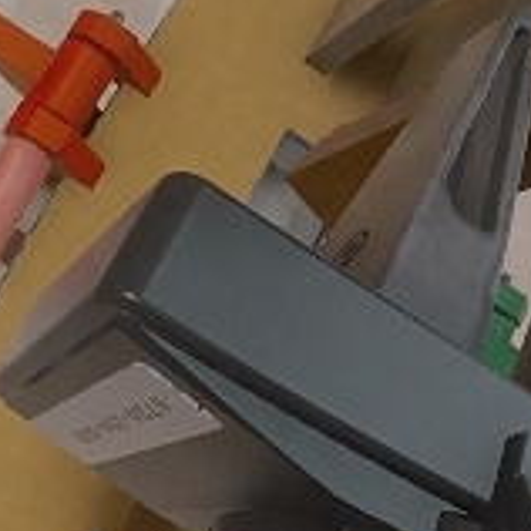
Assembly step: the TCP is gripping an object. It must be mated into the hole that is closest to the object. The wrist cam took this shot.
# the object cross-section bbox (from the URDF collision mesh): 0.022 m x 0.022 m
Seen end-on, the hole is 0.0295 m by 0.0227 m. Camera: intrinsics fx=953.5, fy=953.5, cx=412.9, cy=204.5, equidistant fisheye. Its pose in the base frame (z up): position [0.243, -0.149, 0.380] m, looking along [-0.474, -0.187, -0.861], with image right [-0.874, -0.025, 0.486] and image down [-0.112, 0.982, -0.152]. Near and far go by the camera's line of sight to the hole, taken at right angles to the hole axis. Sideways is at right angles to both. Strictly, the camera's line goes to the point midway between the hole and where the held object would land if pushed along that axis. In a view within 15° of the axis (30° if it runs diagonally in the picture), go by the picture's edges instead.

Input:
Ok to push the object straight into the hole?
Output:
No. Twist the object 16° counterclockwise, as seen from its tail end. Move the object 1 mm away from the camera. Then push it straight in.

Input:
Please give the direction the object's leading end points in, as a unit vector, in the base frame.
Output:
[0.02, 0.01, -1.00]

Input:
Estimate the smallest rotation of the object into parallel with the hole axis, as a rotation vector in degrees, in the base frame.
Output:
[0, 1, 0]

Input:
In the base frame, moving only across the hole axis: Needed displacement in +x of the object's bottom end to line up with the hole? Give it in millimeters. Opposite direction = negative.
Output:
0

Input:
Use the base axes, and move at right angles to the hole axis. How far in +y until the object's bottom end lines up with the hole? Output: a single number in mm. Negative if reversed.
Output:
-1

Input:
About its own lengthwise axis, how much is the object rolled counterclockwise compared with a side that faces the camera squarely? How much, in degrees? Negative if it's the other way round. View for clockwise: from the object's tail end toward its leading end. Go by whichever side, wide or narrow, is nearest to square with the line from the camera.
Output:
+22

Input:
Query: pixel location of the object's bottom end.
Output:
(336, 182)

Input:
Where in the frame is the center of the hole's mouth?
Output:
(297, 197)

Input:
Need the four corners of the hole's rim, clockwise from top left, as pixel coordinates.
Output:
(287, 128), (356, 174), (308, 267), (236, 222)

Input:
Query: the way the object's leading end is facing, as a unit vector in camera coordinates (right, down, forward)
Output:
[-0.50, 0.16, 0.85]

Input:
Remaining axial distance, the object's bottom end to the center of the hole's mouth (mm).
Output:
27 mm

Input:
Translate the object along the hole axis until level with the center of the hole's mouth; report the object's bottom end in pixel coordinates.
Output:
(296, 199)
